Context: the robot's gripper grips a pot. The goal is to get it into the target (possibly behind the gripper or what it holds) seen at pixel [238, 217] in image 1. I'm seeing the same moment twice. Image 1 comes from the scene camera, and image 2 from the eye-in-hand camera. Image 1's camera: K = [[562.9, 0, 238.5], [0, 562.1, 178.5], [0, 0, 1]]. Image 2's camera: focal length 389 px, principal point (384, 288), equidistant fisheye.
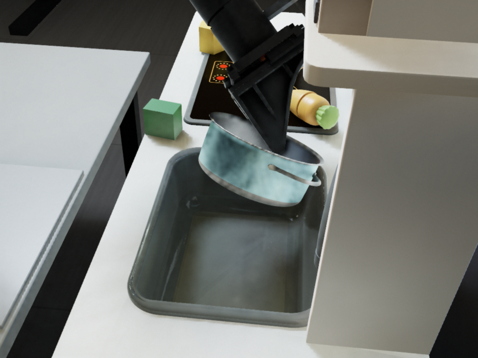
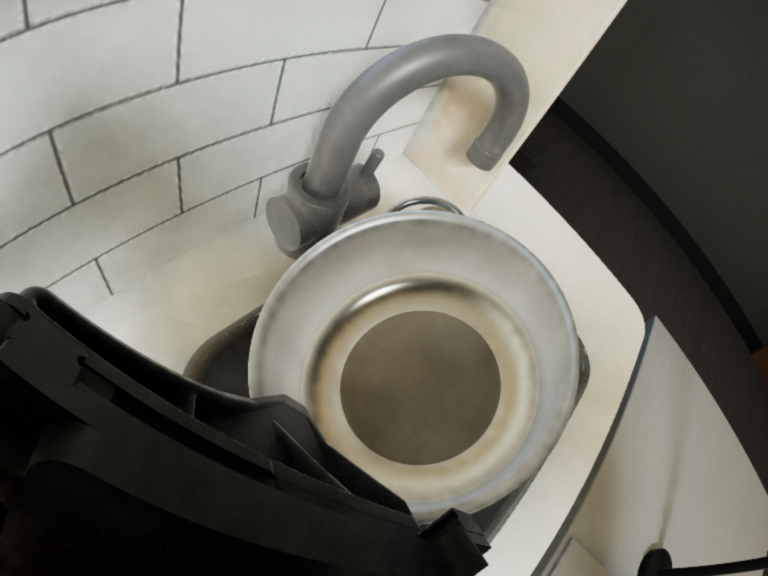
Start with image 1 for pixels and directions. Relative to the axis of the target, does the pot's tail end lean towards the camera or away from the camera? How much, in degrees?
away, 22°
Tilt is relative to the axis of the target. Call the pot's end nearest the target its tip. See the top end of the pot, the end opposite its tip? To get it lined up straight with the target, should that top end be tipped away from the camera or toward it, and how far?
Toward the camera, 22 degrees.
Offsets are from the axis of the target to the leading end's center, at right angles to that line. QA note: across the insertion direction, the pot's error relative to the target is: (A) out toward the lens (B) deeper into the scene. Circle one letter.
B
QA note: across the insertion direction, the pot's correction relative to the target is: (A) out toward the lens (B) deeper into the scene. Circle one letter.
A
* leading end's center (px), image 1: (247, 184)
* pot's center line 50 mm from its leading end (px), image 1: (266, 139)
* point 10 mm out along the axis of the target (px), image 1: (238, 210)
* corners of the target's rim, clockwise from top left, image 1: (176, 147), (320, 158), (325, 316), (126, 298)
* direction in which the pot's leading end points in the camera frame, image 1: [-0.38, 0.89, 0.27]
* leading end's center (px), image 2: (419, 384)
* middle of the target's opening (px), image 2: (435, 377)
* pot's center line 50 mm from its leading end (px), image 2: (407, 348)
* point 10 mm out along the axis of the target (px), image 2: (444, 371)
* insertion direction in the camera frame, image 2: [-0.34, 0.49, 0.80]
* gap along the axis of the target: 23.5 mm
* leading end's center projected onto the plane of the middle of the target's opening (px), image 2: (400, 396)
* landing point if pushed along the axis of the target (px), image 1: (246, 202)
